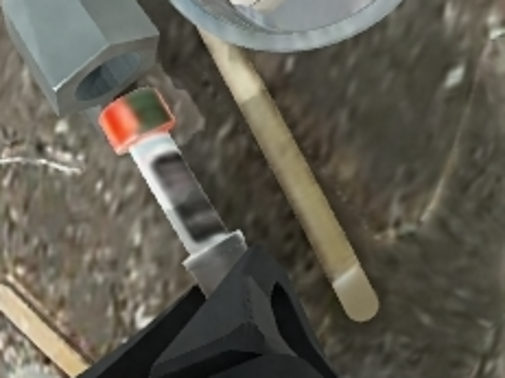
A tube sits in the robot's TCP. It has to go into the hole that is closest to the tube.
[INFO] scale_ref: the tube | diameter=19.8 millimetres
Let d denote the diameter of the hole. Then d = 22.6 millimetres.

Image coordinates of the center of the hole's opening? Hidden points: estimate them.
[108, 77]
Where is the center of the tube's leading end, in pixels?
[126, 102]
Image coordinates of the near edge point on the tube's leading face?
[121, 95]
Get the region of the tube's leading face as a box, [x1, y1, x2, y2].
[96, 84, 154, 119]
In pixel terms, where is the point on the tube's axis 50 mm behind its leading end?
[210, 245]
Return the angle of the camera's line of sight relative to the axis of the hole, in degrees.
69°
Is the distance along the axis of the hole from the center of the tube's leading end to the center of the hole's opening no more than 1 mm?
no
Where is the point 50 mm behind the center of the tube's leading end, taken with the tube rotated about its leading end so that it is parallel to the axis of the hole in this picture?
[222, 238]
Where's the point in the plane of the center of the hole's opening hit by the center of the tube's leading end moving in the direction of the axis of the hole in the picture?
[114, 84]
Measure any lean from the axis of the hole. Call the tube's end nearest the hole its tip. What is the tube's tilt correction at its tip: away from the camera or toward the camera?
The tip needs 5° away from the camera.
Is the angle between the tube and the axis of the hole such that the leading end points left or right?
right
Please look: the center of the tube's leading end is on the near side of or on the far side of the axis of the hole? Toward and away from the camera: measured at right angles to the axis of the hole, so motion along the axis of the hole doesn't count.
far side
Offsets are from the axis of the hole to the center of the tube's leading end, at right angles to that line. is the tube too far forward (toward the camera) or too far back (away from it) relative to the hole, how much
too far back, 8 mm
